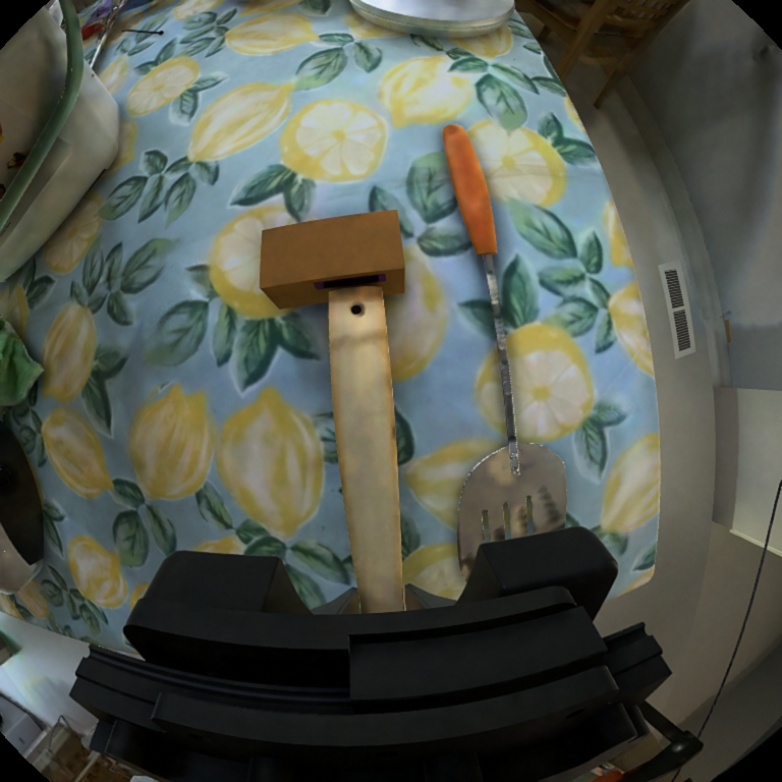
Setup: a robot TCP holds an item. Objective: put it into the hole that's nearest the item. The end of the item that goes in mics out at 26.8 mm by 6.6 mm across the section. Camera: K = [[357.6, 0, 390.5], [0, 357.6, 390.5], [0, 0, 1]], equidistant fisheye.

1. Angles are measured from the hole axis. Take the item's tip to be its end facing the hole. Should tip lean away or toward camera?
toward
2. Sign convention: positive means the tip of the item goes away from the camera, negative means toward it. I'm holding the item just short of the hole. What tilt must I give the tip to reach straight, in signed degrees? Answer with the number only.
-4
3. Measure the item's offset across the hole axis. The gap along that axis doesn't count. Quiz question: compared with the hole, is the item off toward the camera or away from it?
Away from it
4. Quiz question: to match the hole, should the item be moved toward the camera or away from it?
Toward it
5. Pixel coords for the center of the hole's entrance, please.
(350,281)
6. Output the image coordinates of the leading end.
(354,289)
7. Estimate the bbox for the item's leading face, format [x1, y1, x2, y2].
[328, 283, 379, 294]
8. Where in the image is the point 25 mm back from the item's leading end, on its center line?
(357,335)
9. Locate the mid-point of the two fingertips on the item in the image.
(379,593)
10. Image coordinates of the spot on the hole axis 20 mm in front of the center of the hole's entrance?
(352,320)
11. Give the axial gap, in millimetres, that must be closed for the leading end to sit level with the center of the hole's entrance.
1.3 mm
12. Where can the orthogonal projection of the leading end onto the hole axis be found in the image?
(350,284)
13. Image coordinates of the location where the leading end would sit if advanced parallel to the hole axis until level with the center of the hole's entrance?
(353,286)
